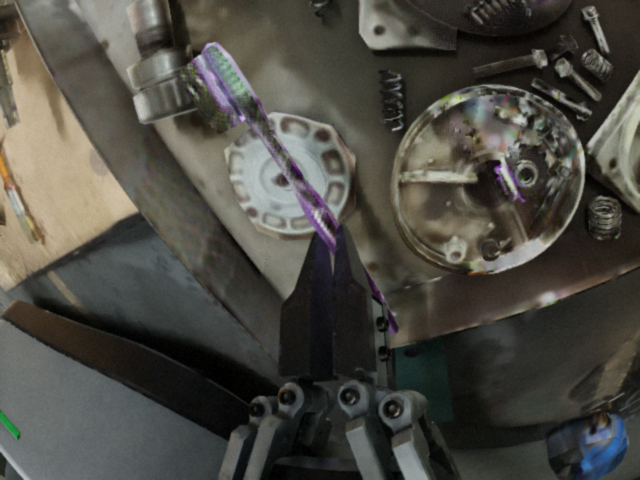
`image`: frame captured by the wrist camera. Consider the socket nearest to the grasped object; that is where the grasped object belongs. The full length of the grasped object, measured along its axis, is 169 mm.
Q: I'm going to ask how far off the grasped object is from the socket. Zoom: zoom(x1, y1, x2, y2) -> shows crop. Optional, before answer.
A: zoom(350, 300, 450, 400)
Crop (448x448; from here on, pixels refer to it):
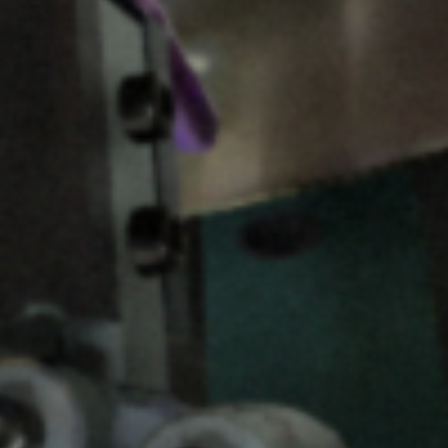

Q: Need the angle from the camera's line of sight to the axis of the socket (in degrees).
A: 35.7

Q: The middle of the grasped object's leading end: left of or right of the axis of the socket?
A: left

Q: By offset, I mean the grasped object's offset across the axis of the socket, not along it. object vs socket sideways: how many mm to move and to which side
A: 6.4 mm, right

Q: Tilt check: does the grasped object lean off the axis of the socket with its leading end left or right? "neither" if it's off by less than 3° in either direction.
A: right

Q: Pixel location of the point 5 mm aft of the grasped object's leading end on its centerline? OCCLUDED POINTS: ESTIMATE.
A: (188, 129)

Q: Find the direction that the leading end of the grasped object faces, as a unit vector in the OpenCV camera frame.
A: [0.47, 0.68, 0.56]

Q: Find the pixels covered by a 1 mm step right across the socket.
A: 7.0

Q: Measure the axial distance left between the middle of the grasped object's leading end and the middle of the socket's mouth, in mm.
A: 23.4

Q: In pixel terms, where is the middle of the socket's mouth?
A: (279, 234)

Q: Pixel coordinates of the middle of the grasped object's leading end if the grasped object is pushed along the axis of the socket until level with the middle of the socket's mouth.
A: (235, 244)

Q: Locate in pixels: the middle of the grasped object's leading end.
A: (200, 147)
